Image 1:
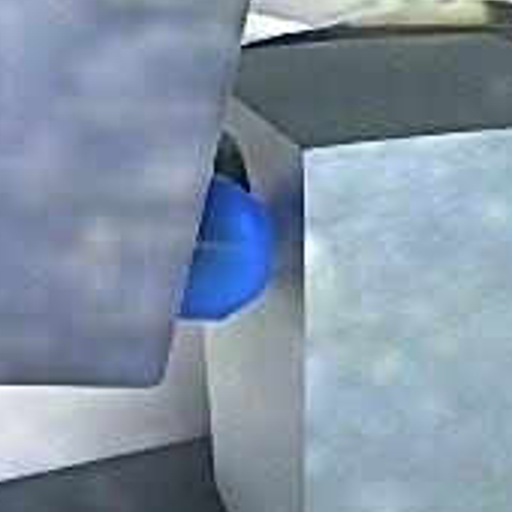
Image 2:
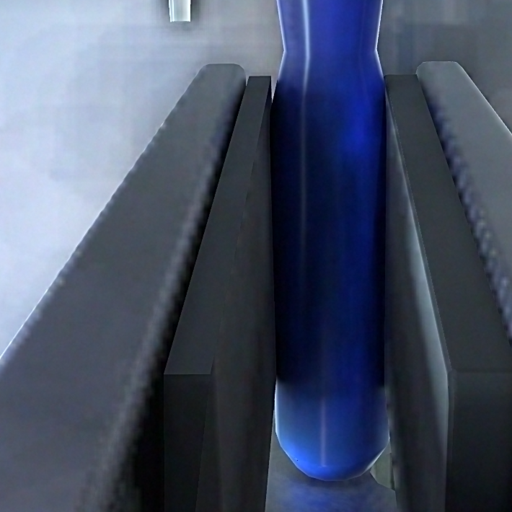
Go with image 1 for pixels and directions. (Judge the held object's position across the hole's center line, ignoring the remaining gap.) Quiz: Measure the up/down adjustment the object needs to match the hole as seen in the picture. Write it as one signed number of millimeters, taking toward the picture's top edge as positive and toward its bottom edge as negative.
+5 mm

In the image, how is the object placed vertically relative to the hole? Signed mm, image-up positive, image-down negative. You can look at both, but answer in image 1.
-5 mm

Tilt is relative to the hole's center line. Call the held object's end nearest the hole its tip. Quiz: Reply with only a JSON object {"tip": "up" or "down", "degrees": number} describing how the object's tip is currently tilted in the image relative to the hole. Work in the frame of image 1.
{"tip": "down", "degrees": 12}

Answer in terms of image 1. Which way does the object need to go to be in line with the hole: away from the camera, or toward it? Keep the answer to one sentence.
It needs to go away from the camera.

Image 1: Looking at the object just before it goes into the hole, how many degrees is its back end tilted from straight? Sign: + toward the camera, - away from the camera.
+5°

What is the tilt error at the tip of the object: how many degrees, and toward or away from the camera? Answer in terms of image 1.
5° away from the camera
